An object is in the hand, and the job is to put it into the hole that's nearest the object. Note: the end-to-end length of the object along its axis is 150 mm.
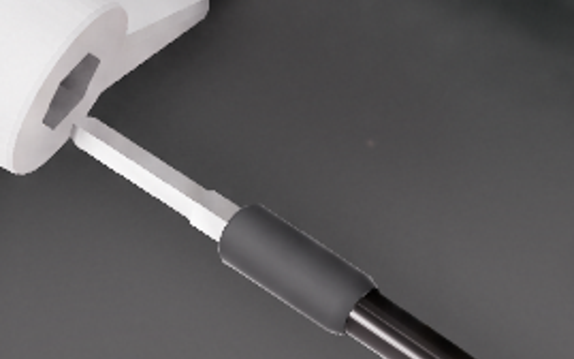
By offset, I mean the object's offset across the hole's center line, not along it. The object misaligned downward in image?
Yes
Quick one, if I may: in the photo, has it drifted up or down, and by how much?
Down, 2.7 mm
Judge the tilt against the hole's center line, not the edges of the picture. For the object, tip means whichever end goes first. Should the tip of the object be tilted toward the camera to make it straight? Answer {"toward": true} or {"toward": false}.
{"toward": true}
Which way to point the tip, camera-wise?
Toward the camera.
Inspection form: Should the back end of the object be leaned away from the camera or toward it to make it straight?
The back end should be leaned 14.0° away from the camera.
